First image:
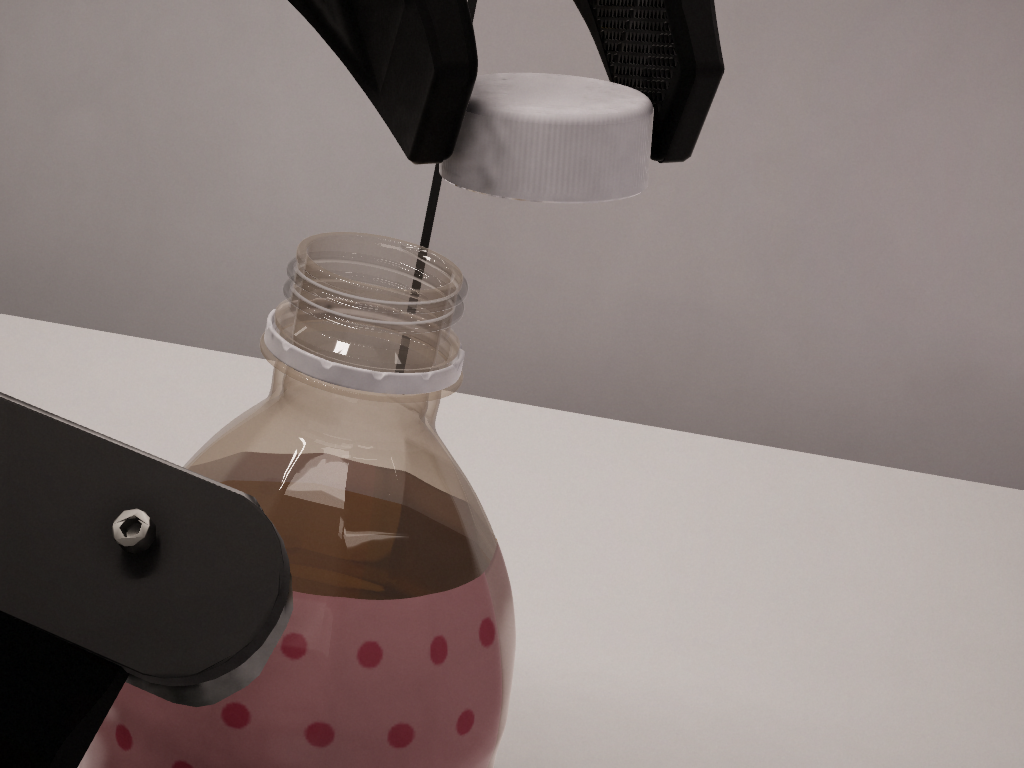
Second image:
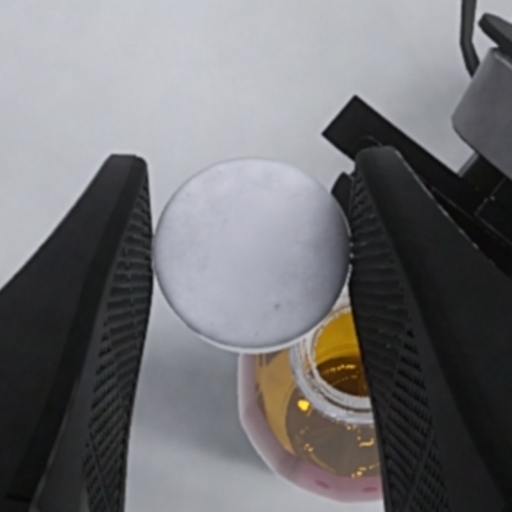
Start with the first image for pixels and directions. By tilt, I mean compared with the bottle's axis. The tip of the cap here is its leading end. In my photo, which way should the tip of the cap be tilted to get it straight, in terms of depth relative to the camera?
Away from the camera
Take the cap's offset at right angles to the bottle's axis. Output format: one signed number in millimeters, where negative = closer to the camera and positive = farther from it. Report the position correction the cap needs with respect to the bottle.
3.0
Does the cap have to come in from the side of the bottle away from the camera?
No
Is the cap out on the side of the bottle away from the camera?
No
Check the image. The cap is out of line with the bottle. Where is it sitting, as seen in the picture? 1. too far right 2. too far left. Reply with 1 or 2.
1
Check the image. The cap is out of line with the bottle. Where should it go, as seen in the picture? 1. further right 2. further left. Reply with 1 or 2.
2
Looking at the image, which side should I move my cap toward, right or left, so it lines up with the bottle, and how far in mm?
Left, 20.7 mm
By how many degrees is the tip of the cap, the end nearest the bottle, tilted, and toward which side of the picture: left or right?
8° to the right
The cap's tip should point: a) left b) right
a
